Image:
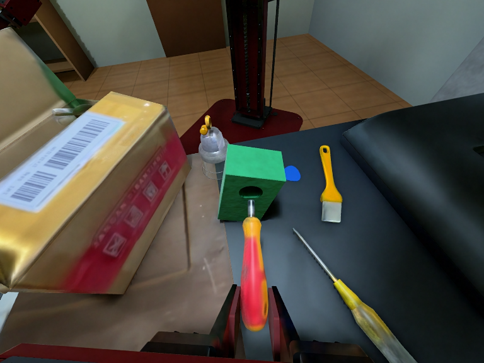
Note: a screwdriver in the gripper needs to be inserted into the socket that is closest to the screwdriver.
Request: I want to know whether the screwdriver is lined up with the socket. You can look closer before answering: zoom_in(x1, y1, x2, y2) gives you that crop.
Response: zoom_in(190, 160, 310, 280)
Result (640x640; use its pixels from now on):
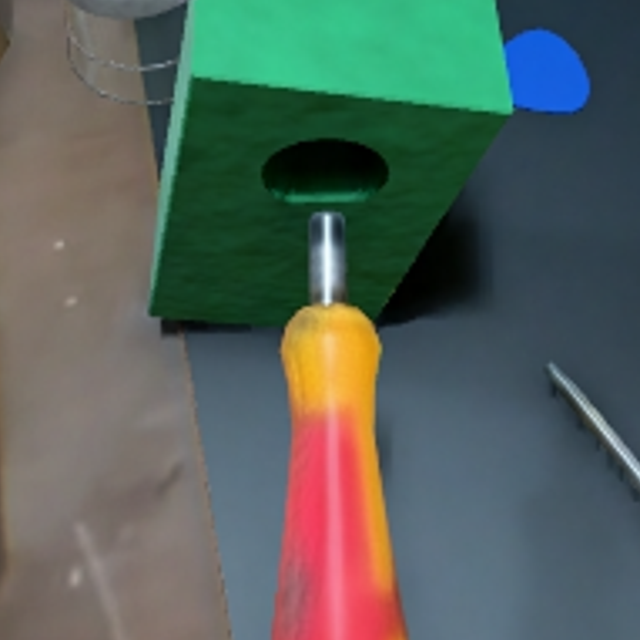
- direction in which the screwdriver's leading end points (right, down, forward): [-0.01, -0.92, 0.39]
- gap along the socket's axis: 6.9 mm
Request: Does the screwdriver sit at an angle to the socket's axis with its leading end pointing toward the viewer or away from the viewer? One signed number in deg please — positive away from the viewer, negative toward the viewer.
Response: -13
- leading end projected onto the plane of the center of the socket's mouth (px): (325, 181)
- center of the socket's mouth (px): (324, 175)
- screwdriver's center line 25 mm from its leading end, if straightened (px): (330, 355)
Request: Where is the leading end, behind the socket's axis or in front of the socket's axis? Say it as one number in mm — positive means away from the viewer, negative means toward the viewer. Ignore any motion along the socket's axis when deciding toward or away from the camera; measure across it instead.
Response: 2.2
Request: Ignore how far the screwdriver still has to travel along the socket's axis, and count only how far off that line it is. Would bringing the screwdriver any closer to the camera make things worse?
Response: No
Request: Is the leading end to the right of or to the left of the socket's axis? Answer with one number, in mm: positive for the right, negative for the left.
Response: 0.1
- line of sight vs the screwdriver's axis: 73 degrees
